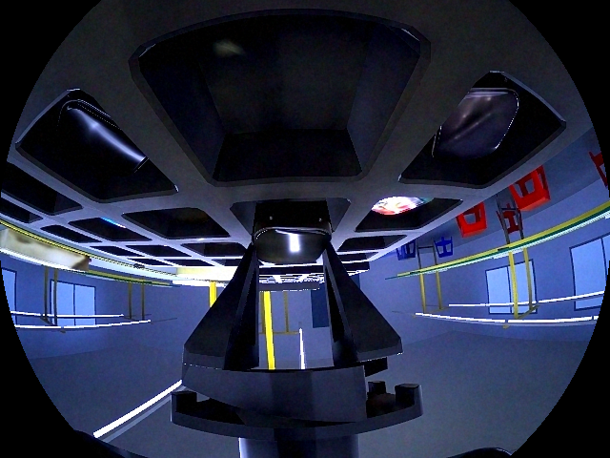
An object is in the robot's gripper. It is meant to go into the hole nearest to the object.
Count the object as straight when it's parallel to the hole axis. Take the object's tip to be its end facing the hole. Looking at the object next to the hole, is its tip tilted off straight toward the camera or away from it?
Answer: Its tip is tilted off away from the camera.
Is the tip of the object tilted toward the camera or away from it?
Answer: away
